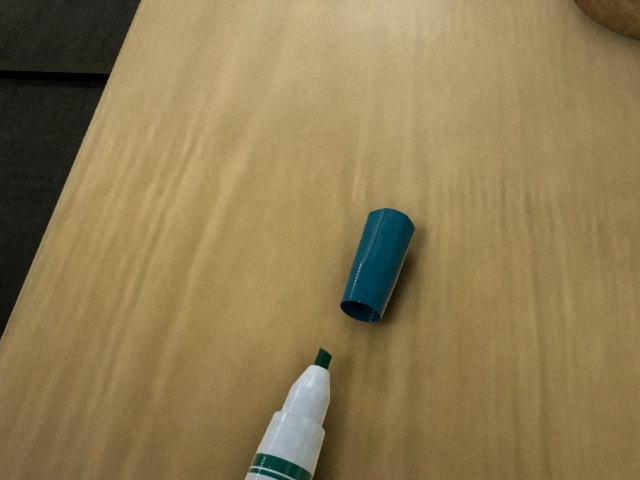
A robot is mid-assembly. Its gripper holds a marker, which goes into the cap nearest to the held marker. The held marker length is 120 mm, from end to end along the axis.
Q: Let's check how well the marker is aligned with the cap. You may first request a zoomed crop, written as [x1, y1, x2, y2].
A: [230, 240, 440, 450]
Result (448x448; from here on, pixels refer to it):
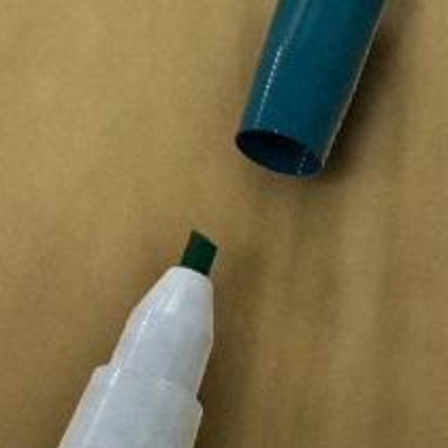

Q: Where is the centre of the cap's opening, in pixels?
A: (277, 153)

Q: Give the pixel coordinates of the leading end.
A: (205, 231)

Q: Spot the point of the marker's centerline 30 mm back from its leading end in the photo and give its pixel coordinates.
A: (131, 429)

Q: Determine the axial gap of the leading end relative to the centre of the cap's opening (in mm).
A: 16 mm

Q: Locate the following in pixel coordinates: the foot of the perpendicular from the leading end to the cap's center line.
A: (244, 247)

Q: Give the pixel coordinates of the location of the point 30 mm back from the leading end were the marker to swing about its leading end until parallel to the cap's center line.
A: (132, 430)

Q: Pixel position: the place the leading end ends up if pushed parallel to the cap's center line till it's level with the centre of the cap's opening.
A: (239, 137)

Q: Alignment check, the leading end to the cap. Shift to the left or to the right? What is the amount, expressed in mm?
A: Right, 6 mm

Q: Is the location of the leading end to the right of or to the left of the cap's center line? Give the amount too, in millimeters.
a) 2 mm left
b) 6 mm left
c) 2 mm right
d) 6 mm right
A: b

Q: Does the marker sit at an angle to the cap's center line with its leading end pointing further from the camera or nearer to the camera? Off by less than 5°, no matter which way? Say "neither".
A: neither

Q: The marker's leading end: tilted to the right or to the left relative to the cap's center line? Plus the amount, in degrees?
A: Right, 0.2°

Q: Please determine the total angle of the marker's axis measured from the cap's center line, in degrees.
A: 0.8°
